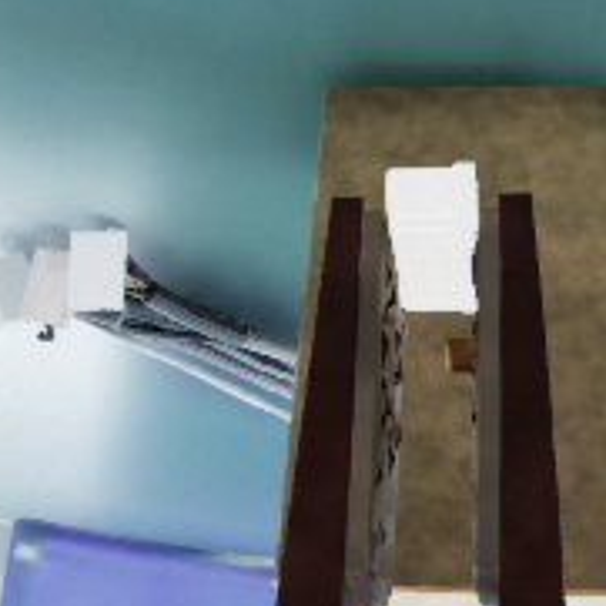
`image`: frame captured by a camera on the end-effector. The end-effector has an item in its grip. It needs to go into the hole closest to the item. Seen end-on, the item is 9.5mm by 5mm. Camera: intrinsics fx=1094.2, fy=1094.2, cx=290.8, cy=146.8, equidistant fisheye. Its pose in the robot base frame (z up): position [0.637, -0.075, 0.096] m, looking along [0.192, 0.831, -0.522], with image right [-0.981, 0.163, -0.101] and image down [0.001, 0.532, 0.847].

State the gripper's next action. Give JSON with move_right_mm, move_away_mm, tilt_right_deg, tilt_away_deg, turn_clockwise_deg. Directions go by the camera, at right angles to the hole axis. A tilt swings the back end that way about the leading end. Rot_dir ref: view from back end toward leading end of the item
{"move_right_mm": 4.7, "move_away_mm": 8.1, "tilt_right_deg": 0, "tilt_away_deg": -12, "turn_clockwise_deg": 2}
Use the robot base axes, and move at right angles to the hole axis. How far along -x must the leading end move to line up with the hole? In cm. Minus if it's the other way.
0.39
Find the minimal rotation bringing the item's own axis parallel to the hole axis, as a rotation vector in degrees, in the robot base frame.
[-12, 0, -1]
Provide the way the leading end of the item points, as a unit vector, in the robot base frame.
[-0.02, 0.98, 0.21]
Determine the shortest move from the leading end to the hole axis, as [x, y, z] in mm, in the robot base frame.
[-3.9, 0.0, -8.5]
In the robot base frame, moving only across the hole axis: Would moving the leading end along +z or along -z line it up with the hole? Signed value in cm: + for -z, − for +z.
0.85
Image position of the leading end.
(441, 297)
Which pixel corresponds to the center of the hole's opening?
(479, 355)
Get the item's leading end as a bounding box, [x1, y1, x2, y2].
[400, 279, 481, 315]
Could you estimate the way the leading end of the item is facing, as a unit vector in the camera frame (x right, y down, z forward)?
[0.16, 0.70, 0.70]
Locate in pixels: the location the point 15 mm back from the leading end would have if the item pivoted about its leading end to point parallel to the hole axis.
(435, 239)
